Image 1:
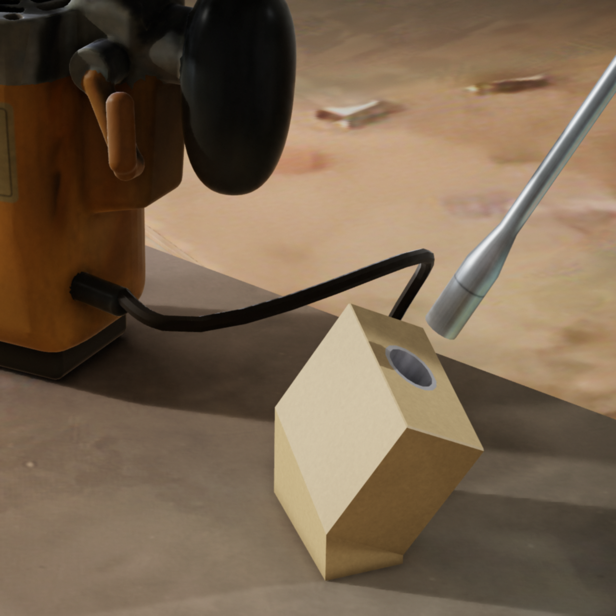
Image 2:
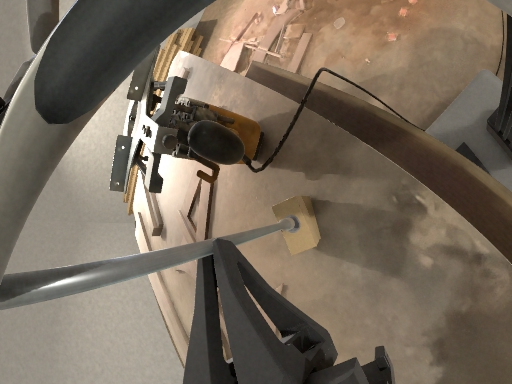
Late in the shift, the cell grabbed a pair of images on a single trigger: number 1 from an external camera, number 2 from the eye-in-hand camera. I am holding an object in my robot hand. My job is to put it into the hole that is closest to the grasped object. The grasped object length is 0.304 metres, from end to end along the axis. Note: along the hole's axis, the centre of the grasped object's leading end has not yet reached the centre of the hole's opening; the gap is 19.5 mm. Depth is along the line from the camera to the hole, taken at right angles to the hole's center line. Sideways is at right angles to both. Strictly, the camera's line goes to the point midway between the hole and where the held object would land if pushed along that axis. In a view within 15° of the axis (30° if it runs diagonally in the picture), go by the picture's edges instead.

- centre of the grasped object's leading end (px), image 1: (440,327)
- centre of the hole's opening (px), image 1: (410,367)
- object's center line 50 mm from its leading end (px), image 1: (510,222)
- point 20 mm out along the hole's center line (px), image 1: (439,329)
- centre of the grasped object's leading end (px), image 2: (289,223)
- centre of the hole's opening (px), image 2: (291,224)
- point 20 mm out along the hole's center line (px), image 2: (289,225)
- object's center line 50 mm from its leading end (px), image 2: (279,225)
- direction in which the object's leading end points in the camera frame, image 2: [0.35, 0.08, 0.93]
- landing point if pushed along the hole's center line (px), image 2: (292,221)
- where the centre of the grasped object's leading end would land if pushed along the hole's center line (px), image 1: (412,365)
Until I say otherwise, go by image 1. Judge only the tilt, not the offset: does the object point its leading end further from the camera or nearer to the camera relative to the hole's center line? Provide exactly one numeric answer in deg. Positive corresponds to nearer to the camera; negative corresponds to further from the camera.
3
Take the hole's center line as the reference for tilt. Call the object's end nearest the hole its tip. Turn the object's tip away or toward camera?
away
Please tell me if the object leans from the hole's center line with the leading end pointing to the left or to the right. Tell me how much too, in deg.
right, 3°
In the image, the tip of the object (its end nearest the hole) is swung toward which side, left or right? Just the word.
right
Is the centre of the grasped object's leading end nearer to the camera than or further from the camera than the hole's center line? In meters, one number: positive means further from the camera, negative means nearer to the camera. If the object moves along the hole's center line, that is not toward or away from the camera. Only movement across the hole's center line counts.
0.0029
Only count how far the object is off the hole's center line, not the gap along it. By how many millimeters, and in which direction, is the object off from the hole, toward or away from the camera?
2.9 mm away from the camera
